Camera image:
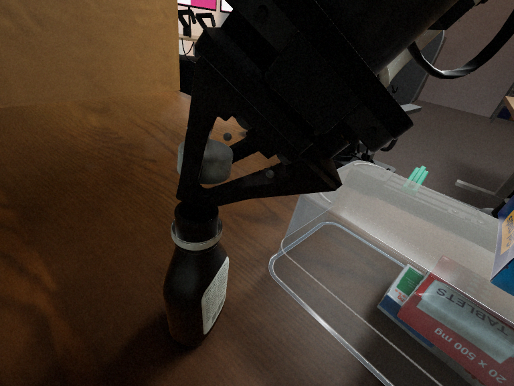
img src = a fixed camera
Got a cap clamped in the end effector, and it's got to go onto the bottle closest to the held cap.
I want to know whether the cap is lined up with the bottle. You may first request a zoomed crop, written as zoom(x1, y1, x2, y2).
zoom(140, 130, 250, 240)
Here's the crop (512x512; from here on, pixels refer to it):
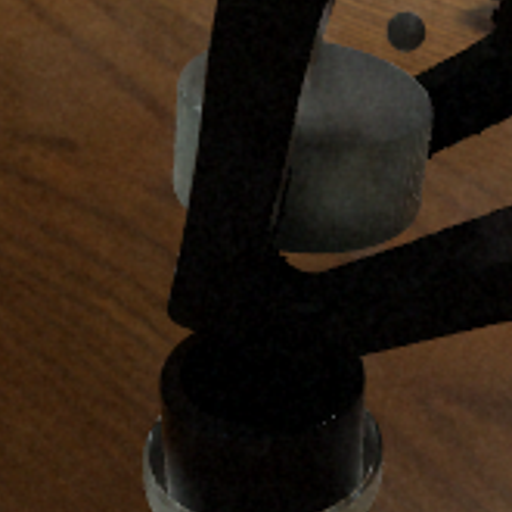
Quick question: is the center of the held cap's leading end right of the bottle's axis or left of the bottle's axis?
Right
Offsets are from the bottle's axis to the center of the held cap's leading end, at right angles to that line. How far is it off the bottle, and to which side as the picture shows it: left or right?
4.6 mm to the right
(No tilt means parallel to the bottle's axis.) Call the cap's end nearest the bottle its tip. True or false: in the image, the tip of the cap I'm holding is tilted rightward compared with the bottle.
False
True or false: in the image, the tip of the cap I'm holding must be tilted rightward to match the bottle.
True
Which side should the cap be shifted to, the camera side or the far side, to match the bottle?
The camera side, 15.5 mm.
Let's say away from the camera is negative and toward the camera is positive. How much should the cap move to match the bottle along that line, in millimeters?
+15.5 mm
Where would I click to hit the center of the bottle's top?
(263, 370)
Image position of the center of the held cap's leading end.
(300, 186)
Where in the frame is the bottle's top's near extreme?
(263, 440)
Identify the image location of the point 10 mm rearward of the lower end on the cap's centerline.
(306, 115)
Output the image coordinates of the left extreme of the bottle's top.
(156, 372)
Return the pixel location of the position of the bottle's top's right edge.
(367, 367)
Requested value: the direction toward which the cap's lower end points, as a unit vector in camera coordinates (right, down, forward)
[-0.20, 0.81, 0.55]
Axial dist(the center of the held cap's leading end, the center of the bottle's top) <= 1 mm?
No
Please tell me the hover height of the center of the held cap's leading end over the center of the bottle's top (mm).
16.8 mm
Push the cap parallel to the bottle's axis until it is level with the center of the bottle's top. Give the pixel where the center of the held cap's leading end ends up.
(300, 295)
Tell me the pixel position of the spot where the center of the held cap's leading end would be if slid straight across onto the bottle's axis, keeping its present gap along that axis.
(261, 255)
